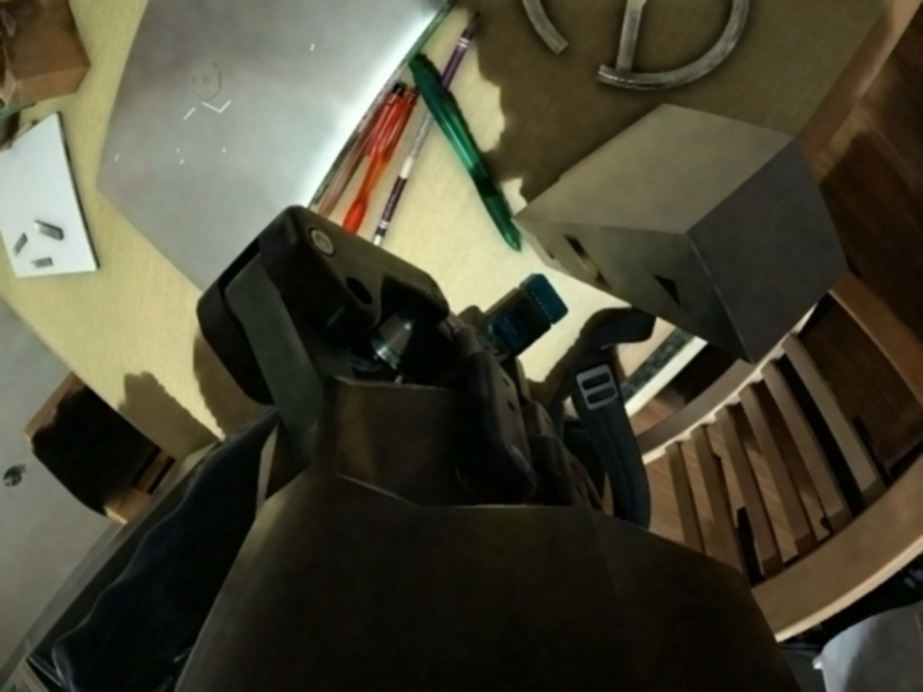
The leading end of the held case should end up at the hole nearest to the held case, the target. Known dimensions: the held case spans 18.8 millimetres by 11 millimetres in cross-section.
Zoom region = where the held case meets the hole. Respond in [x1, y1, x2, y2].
[460, 170, 660, 370]
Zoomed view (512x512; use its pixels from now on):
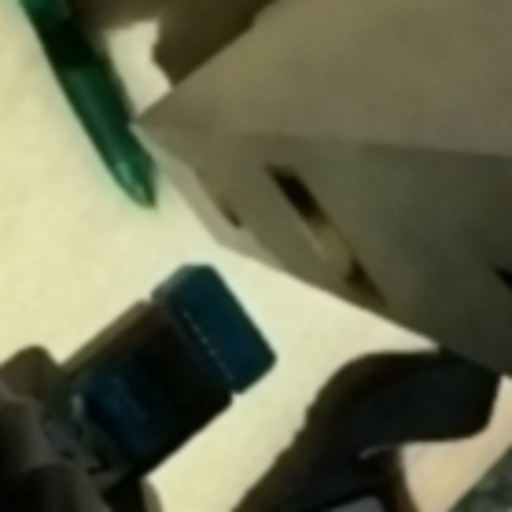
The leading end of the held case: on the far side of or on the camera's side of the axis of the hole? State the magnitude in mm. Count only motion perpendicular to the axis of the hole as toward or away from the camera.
Can't tell exactly from this view: probably between 10.0 mm to the camera's side and 2.0 mm to the far side. A closer look or another angle would help.
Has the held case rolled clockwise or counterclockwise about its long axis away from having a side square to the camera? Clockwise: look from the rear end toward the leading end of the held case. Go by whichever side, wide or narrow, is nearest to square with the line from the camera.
clockwise
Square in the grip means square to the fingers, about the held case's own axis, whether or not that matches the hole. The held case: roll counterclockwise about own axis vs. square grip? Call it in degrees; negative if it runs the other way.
1
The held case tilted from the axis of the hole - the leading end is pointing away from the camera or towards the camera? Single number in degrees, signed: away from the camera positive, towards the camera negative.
9
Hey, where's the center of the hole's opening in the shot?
(325, 233)
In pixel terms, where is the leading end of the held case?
(235, 309)
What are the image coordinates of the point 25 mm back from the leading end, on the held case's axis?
(106, 416)
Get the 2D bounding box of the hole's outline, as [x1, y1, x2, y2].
[270, 173, 381, 297]
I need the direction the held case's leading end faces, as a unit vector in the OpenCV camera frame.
[0.77, -0.64, 0.04]
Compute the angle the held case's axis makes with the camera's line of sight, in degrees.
75 degrees
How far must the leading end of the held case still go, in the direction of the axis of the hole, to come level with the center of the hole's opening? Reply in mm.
17.7 mm
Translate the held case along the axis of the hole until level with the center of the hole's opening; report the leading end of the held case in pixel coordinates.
(327, 236)
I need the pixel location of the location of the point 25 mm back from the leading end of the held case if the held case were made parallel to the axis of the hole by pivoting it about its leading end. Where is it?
(103, 414)
